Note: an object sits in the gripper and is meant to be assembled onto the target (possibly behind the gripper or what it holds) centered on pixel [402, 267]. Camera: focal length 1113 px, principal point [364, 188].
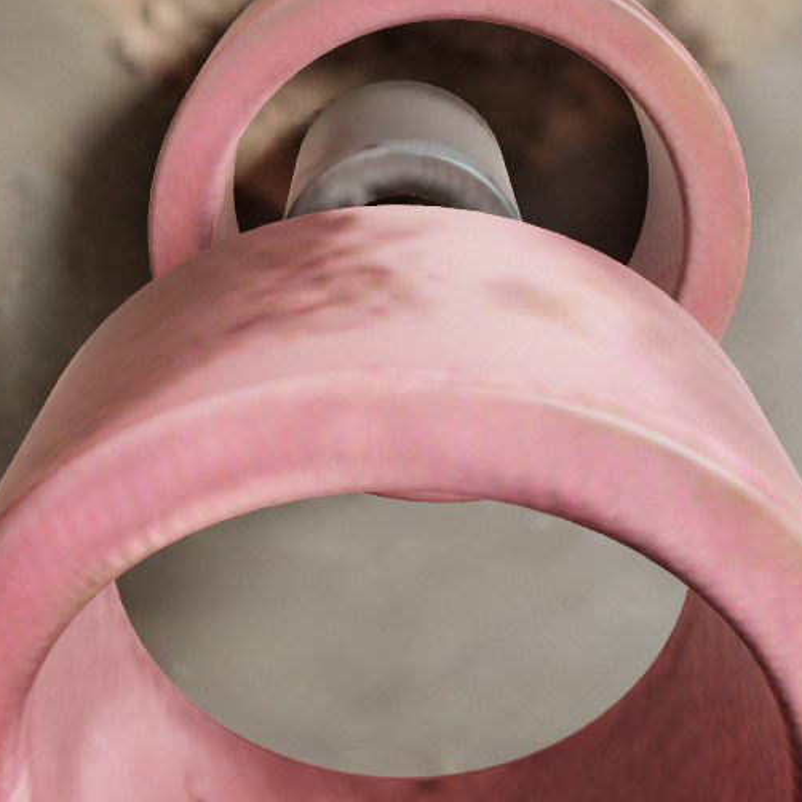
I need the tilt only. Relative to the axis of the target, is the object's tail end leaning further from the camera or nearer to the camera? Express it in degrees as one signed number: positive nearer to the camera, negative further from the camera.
1
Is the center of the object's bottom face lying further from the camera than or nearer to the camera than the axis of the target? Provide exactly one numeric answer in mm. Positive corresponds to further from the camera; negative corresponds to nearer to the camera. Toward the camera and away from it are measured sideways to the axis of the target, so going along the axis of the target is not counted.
16.3
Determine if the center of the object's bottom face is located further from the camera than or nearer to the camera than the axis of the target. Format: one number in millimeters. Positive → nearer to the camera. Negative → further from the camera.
-16.3
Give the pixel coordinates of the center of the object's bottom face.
[399, 552]
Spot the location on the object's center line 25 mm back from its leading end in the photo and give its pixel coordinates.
[398, 779]
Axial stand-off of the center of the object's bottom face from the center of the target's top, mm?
28.1 mm
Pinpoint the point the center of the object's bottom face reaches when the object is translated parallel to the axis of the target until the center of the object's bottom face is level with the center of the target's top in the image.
[396, 394]
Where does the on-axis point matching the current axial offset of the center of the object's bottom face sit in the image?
[406, 400]
